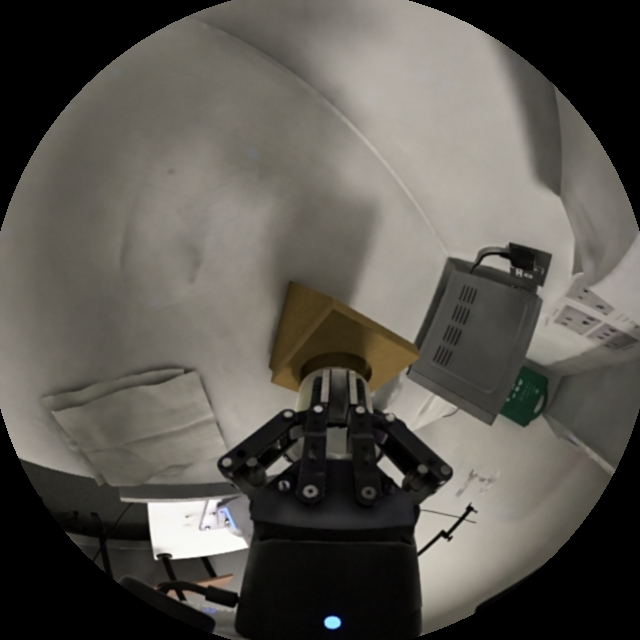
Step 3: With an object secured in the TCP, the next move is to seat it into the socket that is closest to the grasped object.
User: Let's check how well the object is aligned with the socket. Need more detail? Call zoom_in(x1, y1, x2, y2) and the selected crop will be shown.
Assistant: zoom_in(280, 310, 470, 500)
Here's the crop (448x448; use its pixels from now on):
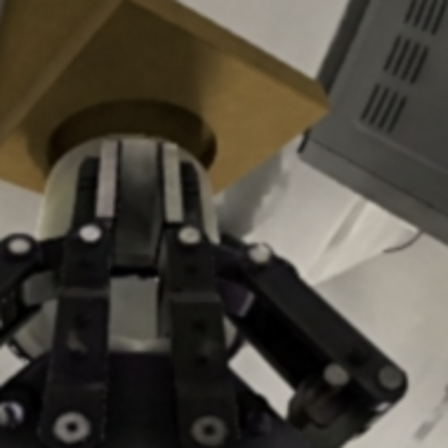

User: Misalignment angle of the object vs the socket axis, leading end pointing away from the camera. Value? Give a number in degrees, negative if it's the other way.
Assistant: 13

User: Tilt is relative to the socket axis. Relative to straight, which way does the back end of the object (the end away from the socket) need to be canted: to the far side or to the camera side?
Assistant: Far side

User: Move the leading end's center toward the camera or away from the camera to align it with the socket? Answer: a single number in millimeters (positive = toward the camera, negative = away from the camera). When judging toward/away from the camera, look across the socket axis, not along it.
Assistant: 18.2

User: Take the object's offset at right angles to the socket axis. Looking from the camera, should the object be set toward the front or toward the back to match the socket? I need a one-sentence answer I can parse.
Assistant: It should be set toward the front.
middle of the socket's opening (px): [131, 156]
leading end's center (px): [128, 194]
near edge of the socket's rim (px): [130, 98]
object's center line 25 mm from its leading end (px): [127, 232]
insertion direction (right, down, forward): [0.02, -0.64, 0.77]
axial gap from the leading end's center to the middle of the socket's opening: 9.8 mm
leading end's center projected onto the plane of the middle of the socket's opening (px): [128, 177]
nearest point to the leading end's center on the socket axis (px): [132, 173]
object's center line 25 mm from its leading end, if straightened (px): [129, 239]
